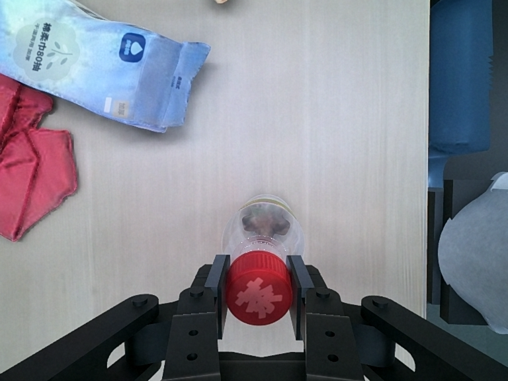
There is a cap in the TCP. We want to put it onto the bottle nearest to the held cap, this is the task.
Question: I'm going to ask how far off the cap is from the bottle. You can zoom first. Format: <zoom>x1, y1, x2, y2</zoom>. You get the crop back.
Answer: <zoom>200, 220, 300, 320</zoom>
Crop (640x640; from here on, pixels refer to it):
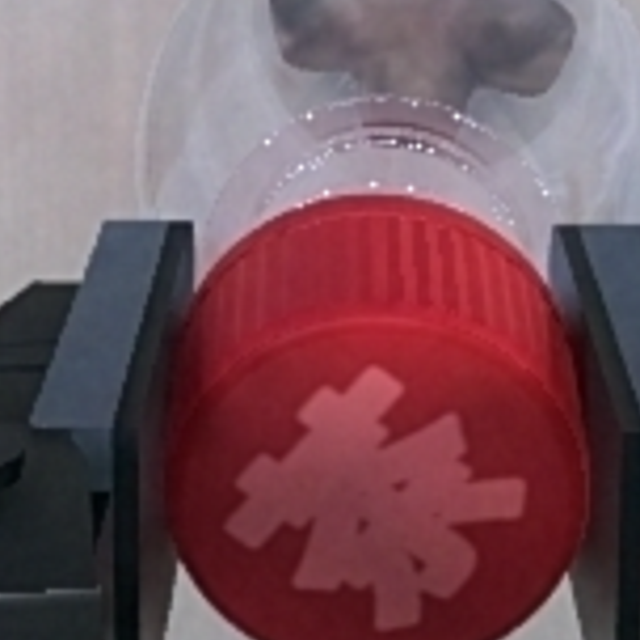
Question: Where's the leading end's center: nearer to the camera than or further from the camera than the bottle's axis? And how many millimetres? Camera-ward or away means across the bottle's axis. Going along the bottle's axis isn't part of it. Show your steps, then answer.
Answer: Leading end at [373, 371], bottle at [378, 335]
Gap along the axis ≈ 11.2 mm
Pushed straight on, it lands at [380, 326]
Its miss has a component of 9.4 px nearer to the camera
Scale that way ≈ 12.43 px/mm
Offset = 9.4 / 12.43 = 0.8 mm
=> 0.8 mm nearer
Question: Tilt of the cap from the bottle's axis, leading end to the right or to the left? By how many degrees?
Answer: 5° left
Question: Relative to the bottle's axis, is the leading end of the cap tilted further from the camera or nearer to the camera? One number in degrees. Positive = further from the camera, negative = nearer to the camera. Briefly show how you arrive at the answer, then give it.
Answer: If it were straight, the cap would be seen about 18° from end-on
It's seen about 32° from end-on
Its tail end leans 32 - 18 = 14° further from the camera, so its leading end points nearer to the camera
=> -14
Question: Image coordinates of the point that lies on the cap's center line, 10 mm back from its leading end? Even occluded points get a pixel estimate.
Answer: [374, 451]
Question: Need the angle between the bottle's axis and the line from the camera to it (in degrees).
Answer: 17
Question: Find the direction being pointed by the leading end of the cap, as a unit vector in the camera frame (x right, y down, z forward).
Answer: [0.00, -0.27, 0.96]
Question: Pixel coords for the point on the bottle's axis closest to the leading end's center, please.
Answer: [371, 381]
